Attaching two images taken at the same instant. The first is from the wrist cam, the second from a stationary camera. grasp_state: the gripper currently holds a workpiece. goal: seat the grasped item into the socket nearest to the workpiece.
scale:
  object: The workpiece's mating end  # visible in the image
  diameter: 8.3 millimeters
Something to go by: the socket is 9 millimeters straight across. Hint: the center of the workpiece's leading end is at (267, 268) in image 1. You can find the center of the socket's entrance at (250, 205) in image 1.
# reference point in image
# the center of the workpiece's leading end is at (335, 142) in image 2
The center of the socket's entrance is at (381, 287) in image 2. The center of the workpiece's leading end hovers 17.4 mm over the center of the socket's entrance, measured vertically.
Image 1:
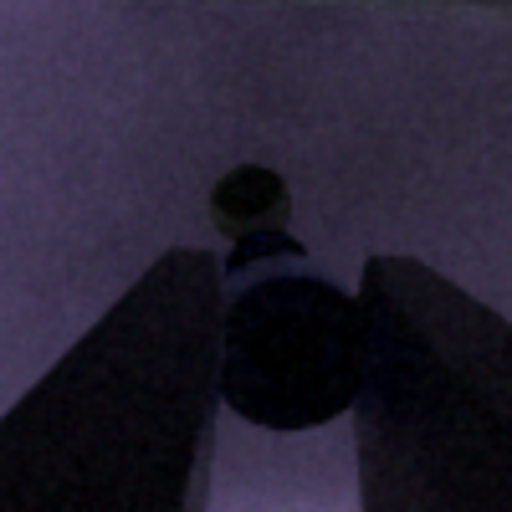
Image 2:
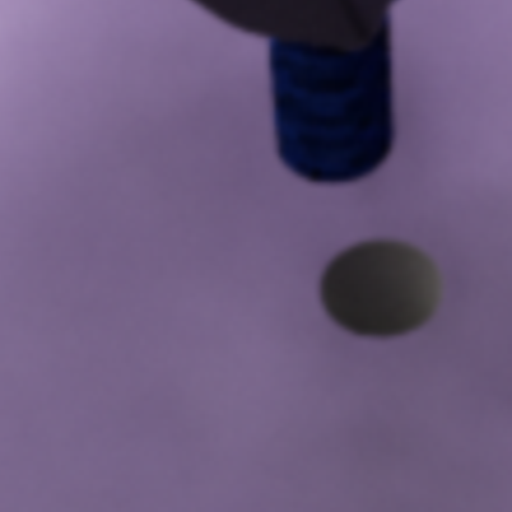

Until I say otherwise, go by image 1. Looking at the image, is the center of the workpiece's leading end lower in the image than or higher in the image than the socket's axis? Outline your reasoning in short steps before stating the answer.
Leading end at (267, 268), socket at (250, 205)
Gap along the axis ≈ 17.4 mm
Pushed straight in, it lands at (258, 228)
Its miss has a component of 23.0 px toward the bottom of the picture
Scale that way ≈ 8.86 px/mm
Offset = 23.0 / 8.86 = 2.6 mm
Answer: lower
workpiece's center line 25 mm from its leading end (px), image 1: (284, 344)
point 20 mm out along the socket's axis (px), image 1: (259, 249)
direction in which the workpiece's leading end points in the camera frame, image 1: [0.08, -0.06, 1.00]
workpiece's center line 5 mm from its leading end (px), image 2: (333, 97)
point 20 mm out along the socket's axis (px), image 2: (373, 118)
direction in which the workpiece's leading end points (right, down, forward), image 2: [-0.11, 0.59, 0.80]
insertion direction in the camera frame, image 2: [-0.11, 0.59, 0.80]
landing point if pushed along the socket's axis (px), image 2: (344, 287)
